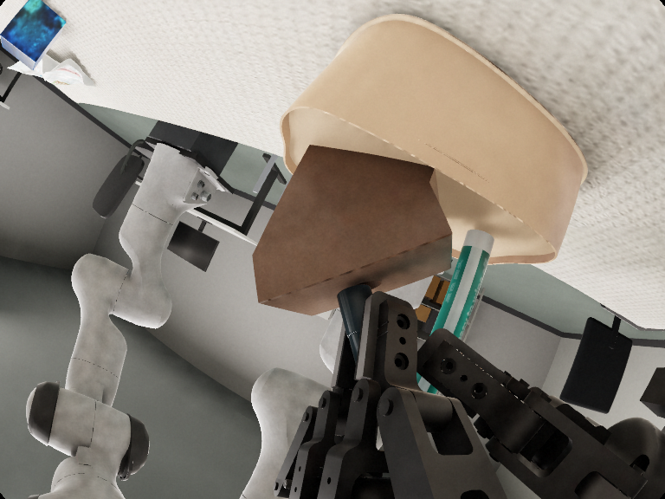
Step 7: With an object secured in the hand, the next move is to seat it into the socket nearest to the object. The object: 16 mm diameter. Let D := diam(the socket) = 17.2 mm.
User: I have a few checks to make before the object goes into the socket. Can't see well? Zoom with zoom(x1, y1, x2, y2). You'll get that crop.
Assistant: zoom(300, 210, 410, 320)
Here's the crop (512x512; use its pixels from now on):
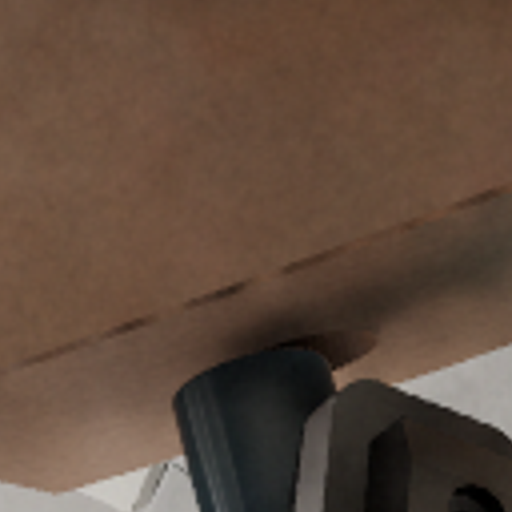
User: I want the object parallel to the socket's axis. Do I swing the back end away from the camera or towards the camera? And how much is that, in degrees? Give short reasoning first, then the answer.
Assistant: Leading end at (250, 383)
10 mm back along its center line: (276, 478)
If it were straight, that would be at (275, 481)
The difference has a component of 2.0 px towards the camera
At about 1.88 px/mm, that's 2.0 / 1.88 = 1.1 mm
Its back end leans asin(1.1 / 10) = 6° that way, so its leading end points away from the camera
Answer: 6° away
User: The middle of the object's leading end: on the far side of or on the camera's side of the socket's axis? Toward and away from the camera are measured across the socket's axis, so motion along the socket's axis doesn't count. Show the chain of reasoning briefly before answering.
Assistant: Leading end at (250, 383), socket at (299, 361)
Gap along the axis ≈ 3.1 mm
Pushed straight in, it lands at (242, 354)
Its miss has a component of 21.7 px towards the camera
Scale that way ≈ 2.63 px/mm
Offset = 21.7 / 2.63 = 8.3 mm
Answer: Camera's side
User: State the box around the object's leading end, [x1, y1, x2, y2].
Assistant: [170, 346, 328, 417]
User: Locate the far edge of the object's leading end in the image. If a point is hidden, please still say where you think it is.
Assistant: (258, 409)
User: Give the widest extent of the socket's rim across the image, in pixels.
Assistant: 165
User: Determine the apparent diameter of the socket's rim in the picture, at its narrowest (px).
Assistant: 43
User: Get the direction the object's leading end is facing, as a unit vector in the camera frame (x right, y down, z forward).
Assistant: [-0.22, -0.84, 0.50]
